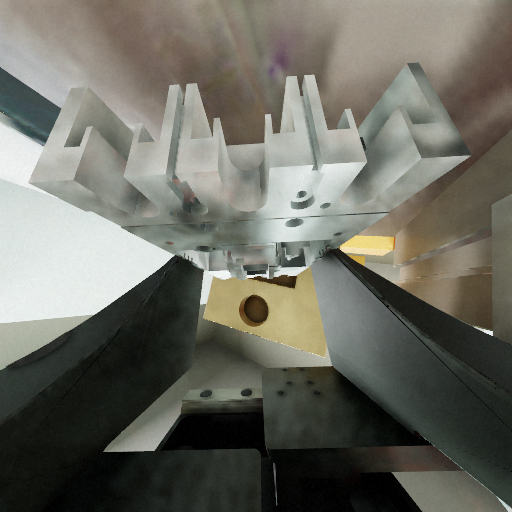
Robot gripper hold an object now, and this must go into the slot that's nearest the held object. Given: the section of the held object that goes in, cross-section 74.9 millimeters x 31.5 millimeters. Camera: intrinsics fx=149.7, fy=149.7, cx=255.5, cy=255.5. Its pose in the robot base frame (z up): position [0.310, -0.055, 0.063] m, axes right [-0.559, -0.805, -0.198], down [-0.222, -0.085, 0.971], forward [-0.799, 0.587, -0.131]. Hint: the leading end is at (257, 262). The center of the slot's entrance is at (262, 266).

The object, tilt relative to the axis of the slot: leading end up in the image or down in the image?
down
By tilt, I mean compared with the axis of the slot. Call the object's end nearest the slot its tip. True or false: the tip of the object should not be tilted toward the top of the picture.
False
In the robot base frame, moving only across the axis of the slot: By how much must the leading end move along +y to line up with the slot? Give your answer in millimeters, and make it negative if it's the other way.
-2.5
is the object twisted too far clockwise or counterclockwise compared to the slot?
counterclockwise
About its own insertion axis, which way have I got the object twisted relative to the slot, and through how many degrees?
Counterclockwise, through 15 degrees.
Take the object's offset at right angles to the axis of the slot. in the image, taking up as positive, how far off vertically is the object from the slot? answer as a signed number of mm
+2.8 mm
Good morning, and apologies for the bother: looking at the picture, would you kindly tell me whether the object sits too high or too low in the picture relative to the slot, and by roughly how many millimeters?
Too high, by 2.8 mm
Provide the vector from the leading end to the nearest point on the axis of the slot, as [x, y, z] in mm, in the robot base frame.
[-0.9, -2.5, 2.3]
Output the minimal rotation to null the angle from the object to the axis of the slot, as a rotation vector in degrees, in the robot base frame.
[-3, -7, 11]
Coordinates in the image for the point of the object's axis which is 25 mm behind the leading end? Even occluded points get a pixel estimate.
(256, 255)
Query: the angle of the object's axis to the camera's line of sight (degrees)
14
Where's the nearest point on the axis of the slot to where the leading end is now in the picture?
(259, 265)
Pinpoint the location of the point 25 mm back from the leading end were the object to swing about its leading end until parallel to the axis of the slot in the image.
(250, 258)
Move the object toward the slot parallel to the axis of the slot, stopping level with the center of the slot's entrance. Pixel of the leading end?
(260, 264)
